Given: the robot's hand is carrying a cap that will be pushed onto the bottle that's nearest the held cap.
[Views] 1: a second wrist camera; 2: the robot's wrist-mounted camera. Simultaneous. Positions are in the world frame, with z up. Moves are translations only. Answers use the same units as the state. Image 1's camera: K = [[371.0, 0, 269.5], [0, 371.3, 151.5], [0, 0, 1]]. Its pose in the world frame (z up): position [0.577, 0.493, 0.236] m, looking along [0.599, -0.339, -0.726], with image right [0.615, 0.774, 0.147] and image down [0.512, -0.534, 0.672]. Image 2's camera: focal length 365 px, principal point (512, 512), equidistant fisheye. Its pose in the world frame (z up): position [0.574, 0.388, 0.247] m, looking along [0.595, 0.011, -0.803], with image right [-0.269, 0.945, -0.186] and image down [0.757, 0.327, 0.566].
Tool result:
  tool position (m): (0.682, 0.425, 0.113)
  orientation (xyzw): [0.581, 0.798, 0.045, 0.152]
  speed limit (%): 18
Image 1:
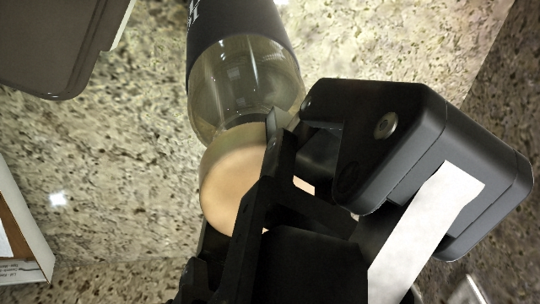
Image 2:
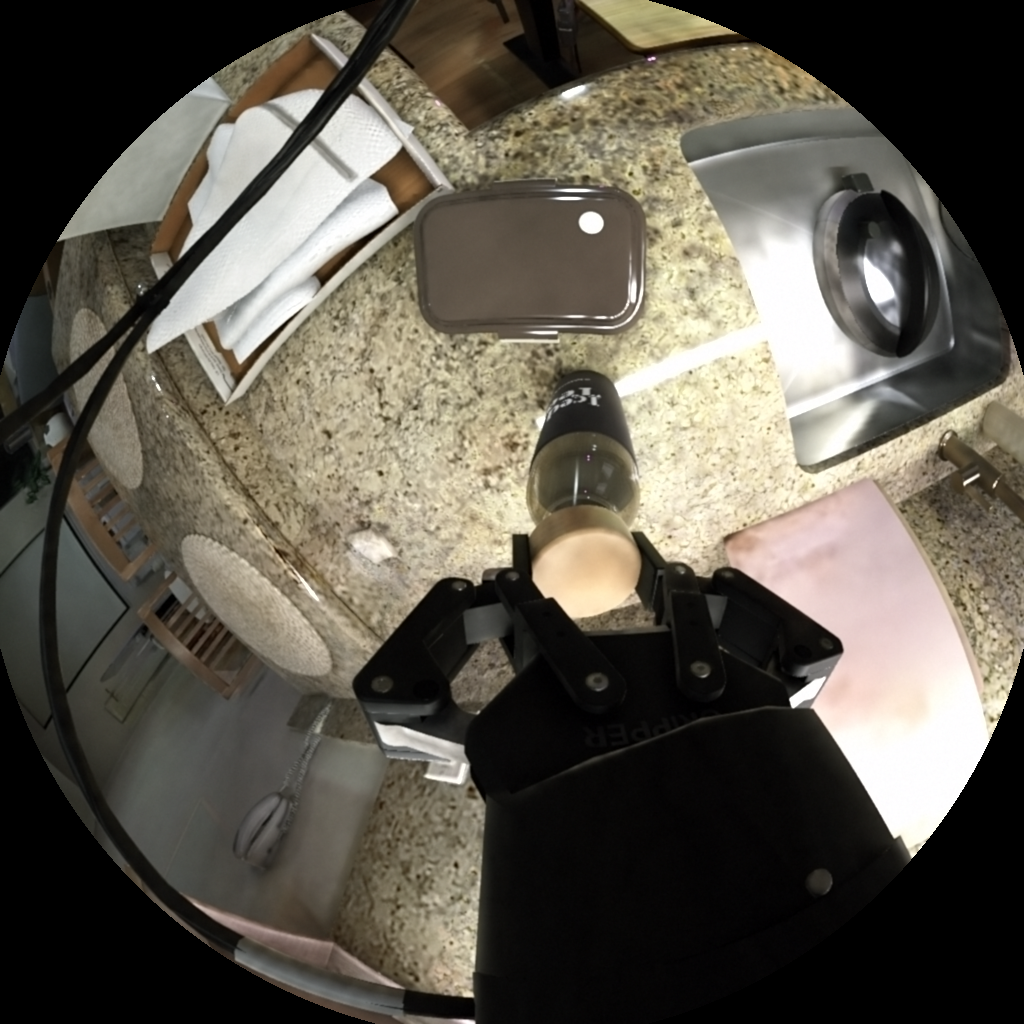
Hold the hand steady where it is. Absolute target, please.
(0.682, 0.425, 0.113)
